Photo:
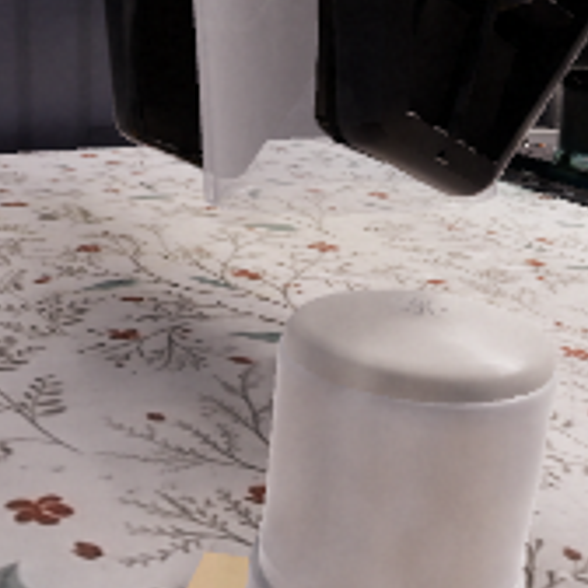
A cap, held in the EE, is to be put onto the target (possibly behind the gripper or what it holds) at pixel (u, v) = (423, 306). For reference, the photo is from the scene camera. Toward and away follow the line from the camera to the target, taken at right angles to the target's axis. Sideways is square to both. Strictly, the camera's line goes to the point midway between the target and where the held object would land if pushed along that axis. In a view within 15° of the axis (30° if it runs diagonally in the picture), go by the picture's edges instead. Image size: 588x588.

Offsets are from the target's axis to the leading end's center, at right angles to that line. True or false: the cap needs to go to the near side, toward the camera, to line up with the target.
True
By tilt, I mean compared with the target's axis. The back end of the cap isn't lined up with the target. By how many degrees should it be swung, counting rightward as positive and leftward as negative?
+5°
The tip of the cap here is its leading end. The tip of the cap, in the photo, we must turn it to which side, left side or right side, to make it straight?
left
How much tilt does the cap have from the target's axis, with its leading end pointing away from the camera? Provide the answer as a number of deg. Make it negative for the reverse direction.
-4
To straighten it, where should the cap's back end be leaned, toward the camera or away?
It should be leaned toward the camera.
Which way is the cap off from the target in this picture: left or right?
left
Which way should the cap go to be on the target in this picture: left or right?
right
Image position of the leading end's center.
(350, 195)
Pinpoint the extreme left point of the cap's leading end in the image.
(207, 199)
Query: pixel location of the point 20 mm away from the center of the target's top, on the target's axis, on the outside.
(439, 53)
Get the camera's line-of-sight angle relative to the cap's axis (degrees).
84 deg
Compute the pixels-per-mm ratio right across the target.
12.2
